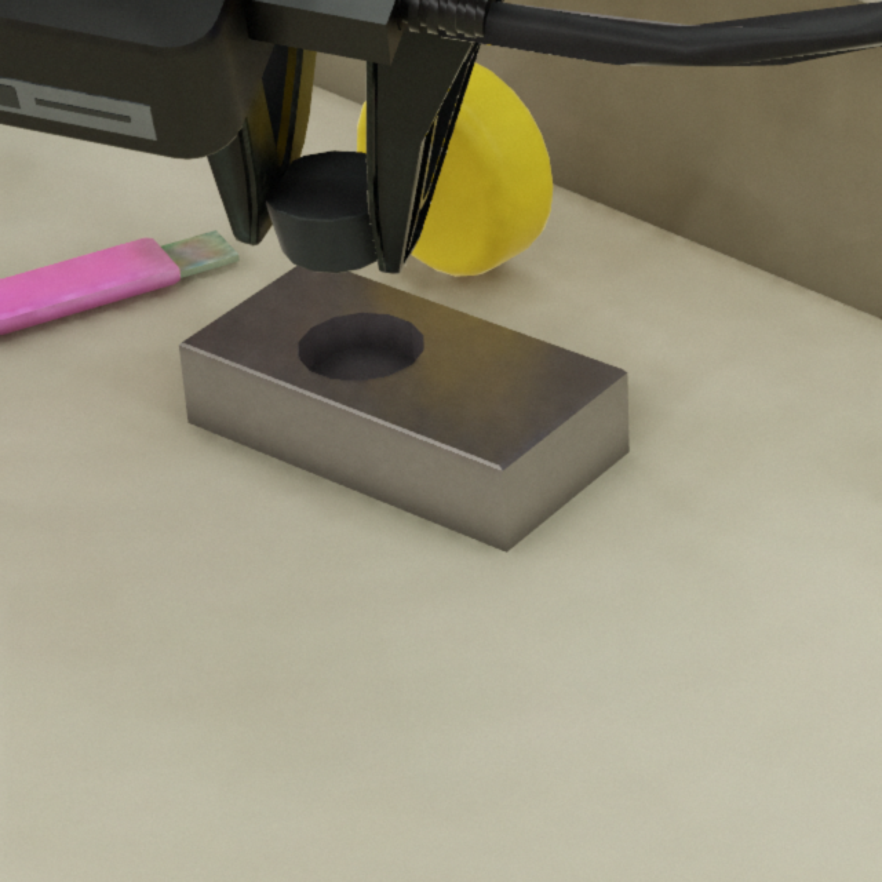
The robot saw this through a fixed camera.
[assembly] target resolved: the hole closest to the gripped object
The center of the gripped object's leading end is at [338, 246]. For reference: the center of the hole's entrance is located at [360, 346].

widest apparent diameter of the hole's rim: 127 px
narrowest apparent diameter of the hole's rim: 67 px
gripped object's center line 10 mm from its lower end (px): [333, 194]
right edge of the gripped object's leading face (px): [395, 241]
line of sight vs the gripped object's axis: 59°
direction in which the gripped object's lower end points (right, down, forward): [0.06, 0.82, 0.57]
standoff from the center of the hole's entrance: 22.2 mm
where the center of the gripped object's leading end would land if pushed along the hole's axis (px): [347, 360]
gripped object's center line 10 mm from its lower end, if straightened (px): [333, 193]
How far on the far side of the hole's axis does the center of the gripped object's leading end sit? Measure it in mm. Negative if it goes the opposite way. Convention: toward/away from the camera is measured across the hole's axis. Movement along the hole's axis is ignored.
-4.1
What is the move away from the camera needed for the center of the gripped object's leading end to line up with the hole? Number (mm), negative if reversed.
4.1
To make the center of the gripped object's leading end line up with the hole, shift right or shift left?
right
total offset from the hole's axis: 4.8 mm
